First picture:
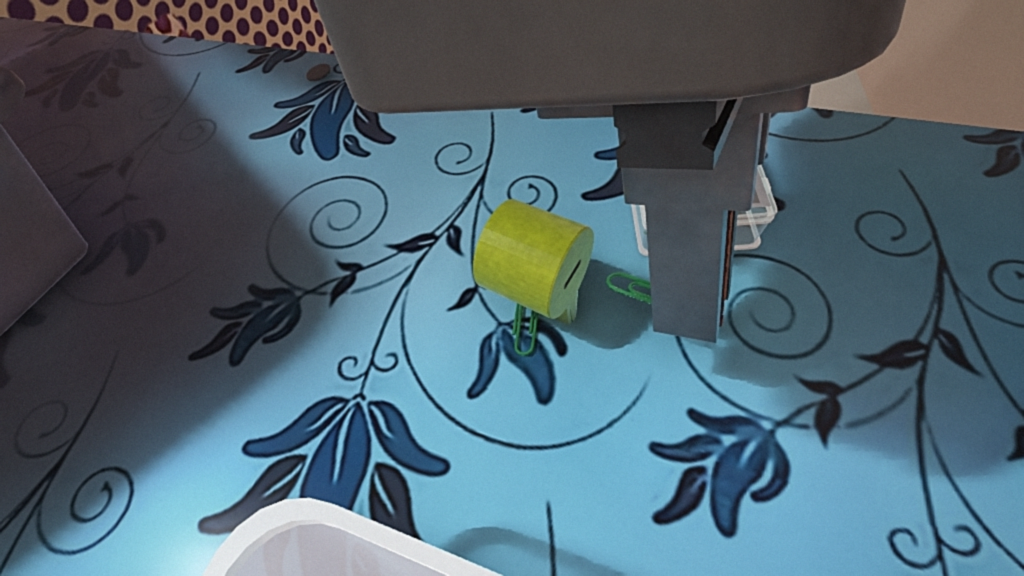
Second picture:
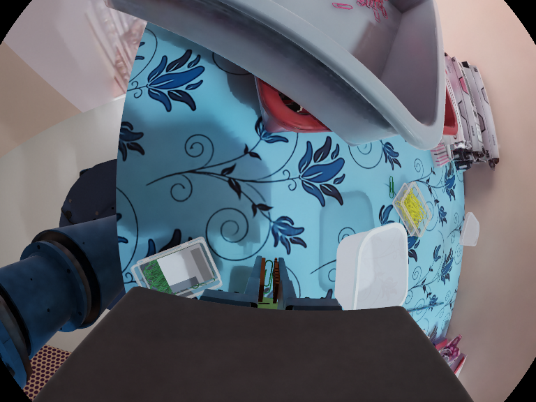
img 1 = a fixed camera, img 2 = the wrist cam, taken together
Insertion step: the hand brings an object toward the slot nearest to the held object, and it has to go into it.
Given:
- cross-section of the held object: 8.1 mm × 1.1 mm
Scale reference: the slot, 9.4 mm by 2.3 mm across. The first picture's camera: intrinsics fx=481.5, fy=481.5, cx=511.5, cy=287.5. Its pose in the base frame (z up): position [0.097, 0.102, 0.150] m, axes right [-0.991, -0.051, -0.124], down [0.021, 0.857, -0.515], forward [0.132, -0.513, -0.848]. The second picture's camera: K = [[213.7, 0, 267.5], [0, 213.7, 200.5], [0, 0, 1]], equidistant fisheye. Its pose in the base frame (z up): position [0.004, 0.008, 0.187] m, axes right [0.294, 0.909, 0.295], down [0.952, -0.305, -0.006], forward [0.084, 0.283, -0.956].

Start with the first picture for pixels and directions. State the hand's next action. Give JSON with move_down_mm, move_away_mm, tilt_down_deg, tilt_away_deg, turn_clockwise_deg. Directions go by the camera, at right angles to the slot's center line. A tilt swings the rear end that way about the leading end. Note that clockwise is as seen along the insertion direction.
{"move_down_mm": 2.9, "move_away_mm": 1.3, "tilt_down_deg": 2, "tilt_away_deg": 2, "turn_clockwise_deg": -18}

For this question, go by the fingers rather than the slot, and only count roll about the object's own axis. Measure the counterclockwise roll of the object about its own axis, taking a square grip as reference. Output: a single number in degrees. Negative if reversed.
-2
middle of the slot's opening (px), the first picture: (572, 274)
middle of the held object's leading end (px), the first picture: (607, 277)
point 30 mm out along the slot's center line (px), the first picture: (671, 314)
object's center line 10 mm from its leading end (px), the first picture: (641, 289)
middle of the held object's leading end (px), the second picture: (264, 293)
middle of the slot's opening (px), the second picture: (263, 303)
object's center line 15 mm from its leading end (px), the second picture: (267, 277)
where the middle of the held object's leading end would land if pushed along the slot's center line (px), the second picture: (262, 304)
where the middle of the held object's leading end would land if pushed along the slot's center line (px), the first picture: (575, 264)
